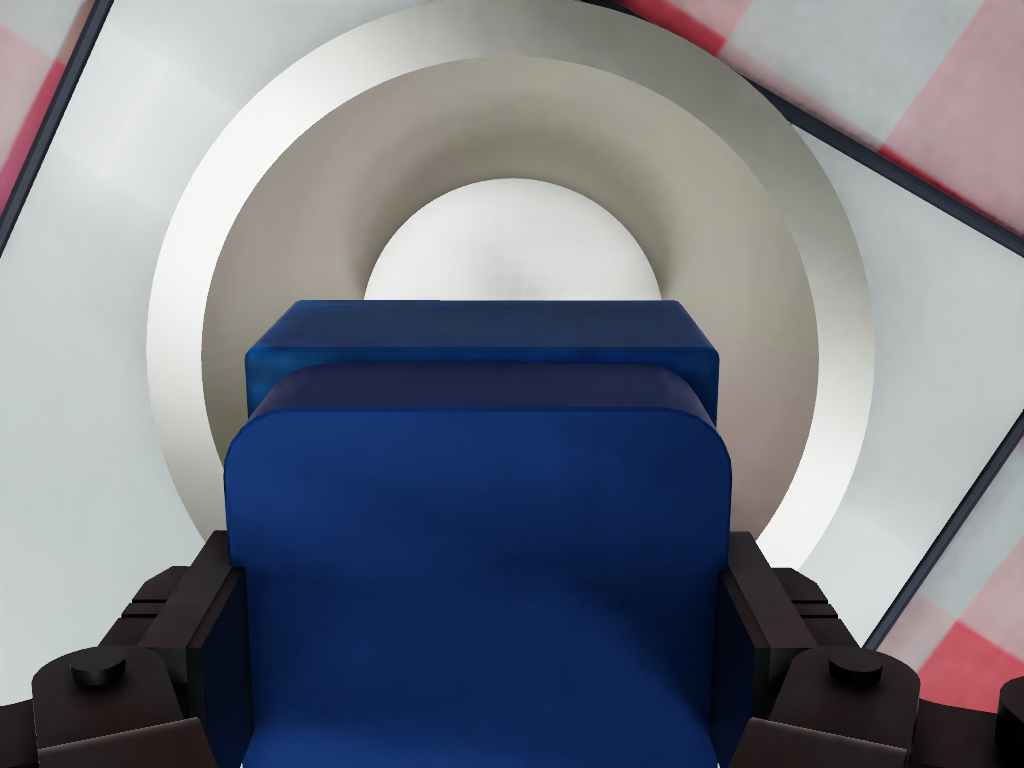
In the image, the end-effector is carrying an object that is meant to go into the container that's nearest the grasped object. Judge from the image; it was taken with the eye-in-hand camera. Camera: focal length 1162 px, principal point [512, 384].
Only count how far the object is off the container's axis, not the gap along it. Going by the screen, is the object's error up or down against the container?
The error is down on the screen.

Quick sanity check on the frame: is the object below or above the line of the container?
Below

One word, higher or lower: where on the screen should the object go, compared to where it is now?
higher

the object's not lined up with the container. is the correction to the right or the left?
to the right

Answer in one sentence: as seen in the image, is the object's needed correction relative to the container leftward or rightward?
Its needed correction is rightward.
